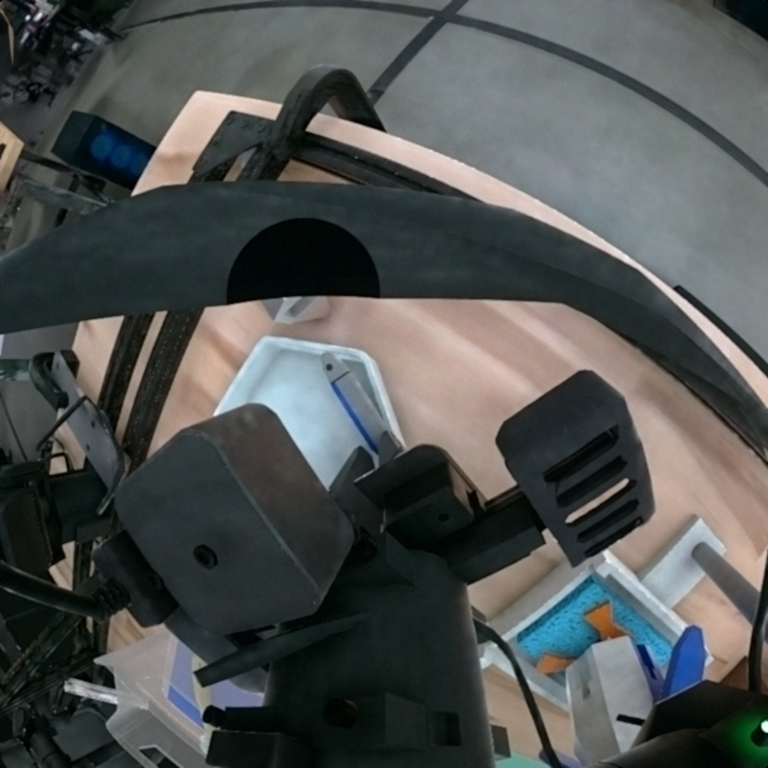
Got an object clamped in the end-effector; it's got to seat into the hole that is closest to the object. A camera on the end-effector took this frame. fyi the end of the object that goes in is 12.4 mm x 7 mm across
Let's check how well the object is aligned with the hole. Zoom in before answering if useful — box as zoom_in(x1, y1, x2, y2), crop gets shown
zoom_in(210, 220, 430, 440)
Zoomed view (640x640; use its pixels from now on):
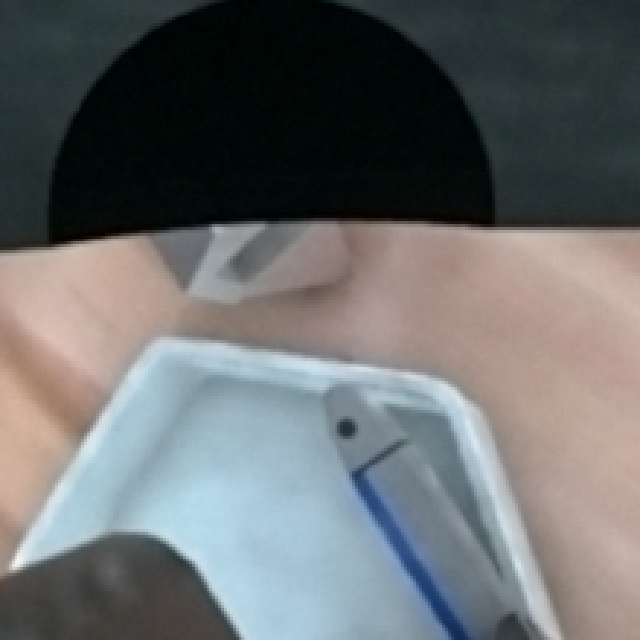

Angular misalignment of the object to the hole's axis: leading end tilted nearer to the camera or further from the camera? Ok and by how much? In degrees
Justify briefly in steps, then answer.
If it were straight, the object would be seen about 72° from end-on
It's seen about 79° from end-on
Its tail end leans 79 - 72 = 7° further from the camera, so its leading end points nearer to the camera
Answer: Nearer, 7 degrees

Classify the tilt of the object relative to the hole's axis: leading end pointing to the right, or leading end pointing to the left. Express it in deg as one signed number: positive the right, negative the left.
3

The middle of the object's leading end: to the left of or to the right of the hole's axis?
Left

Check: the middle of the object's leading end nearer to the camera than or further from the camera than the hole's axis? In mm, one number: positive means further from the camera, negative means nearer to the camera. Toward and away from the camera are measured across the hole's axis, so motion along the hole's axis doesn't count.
4.9

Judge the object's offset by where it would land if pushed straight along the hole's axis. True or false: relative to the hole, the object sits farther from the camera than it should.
True

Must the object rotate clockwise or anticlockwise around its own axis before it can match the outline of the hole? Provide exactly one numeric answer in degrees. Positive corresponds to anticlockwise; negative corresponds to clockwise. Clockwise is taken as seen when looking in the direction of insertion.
2

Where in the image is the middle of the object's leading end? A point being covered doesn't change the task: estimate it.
[334, 387]

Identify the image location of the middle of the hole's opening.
[264, 248]

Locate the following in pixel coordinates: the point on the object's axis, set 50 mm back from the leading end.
[486, 625]

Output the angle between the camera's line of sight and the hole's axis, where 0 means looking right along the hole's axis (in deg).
64 degrees

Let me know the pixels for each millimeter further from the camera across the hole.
2.4

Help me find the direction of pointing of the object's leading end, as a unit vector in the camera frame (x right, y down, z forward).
[-0.54, -0.84, 0.04]

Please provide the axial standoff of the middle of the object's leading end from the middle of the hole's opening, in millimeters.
28.1 mm

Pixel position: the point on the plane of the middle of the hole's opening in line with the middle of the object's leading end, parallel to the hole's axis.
[253, 269]
